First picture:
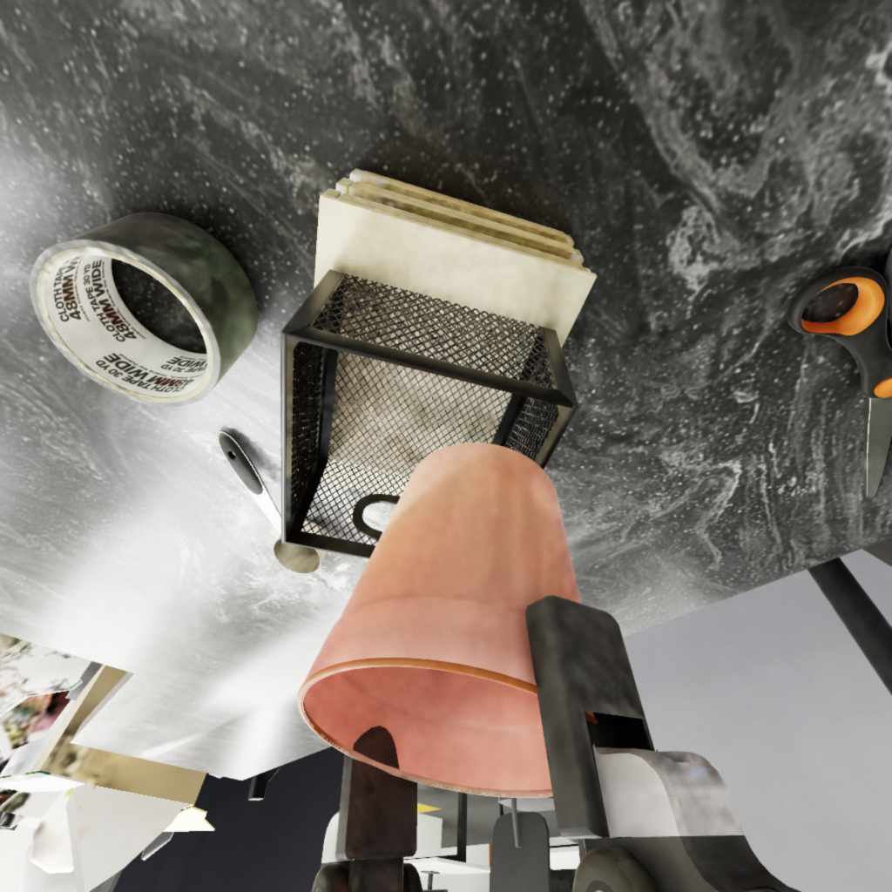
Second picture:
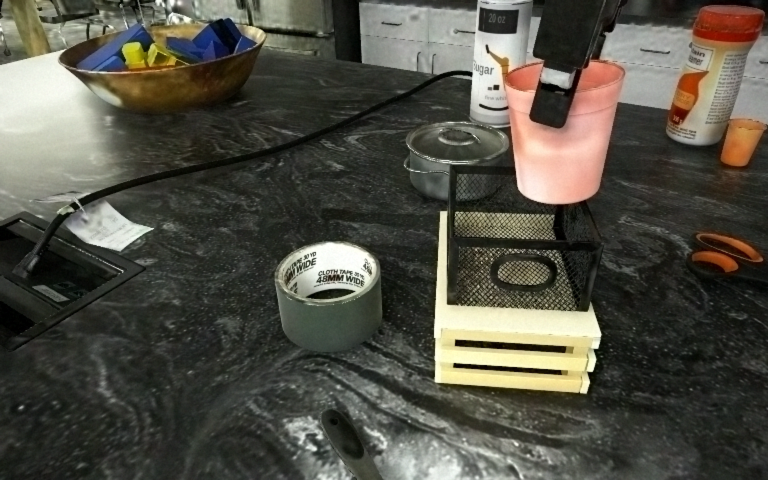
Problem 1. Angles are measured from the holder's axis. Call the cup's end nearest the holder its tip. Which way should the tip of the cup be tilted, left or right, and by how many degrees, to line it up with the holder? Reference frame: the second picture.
Left, 7 degrees
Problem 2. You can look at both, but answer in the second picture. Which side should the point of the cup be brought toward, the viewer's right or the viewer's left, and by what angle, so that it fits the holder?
The viewer's left, 7°
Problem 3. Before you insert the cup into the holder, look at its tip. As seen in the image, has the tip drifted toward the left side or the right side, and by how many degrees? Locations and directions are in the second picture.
The right side, 7 degrees
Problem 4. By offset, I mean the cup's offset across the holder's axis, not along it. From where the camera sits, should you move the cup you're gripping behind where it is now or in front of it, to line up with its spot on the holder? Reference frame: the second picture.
In front
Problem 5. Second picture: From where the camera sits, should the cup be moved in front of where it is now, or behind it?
in front
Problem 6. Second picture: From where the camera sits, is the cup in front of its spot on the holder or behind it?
behind
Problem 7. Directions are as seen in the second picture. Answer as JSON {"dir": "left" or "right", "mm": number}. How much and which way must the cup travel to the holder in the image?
{"dir": "left", "mm": 27.0}
